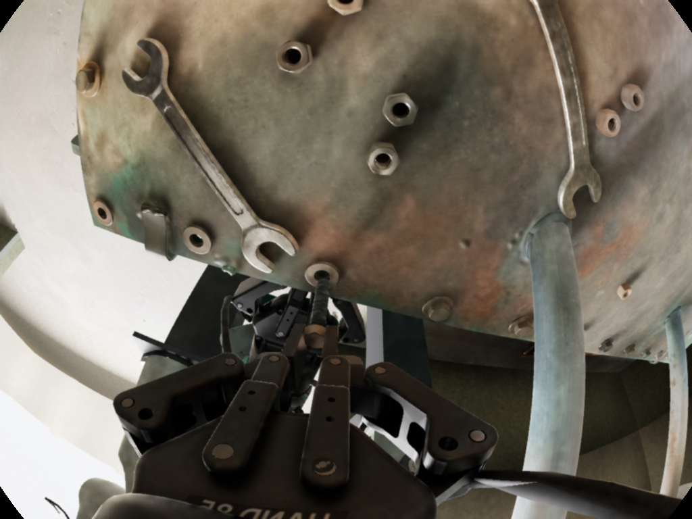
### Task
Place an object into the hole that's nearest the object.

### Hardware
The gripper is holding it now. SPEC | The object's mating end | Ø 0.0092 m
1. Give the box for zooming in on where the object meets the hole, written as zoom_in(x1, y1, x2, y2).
zoom_in(270, 240, 370, 340)
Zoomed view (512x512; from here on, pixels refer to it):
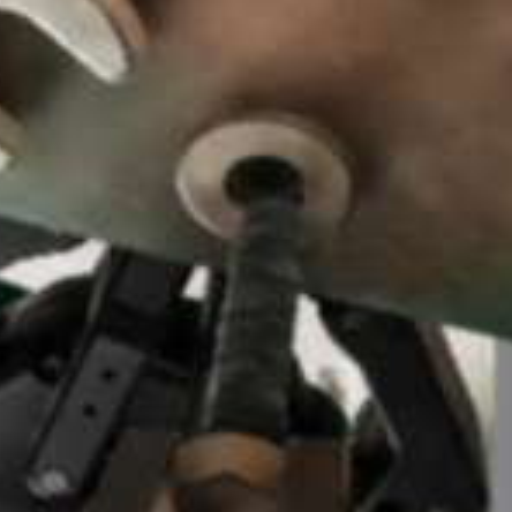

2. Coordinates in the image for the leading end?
(274, 218)

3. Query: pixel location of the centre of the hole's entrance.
(265, 186)

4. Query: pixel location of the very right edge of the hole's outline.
(308, 194)

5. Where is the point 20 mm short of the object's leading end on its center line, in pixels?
(256, 335)

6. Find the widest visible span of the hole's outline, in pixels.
86

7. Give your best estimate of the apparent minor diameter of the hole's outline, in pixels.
63

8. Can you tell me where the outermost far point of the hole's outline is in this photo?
(260, 217)

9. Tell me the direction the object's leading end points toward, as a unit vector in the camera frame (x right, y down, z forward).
[0.05, -0.64, 0.77]

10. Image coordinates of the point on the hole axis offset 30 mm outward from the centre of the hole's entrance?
(233, 362)

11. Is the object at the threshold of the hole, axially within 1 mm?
No

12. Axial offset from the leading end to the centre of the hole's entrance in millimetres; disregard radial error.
2.8 mm

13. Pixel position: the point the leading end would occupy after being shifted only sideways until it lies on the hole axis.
(263, 201)

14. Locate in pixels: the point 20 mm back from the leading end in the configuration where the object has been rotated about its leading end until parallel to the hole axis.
(254, 333)

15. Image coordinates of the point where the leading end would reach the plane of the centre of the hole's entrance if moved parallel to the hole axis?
(276, 203)

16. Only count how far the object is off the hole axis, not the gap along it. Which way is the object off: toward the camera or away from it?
Away from the camera, 2.7 mm.

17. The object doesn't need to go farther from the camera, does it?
No, it doesn't.

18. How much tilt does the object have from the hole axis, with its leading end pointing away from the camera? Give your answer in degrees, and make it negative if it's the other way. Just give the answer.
-1.0

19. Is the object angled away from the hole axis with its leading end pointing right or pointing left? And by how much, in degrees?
1.1 degrees left
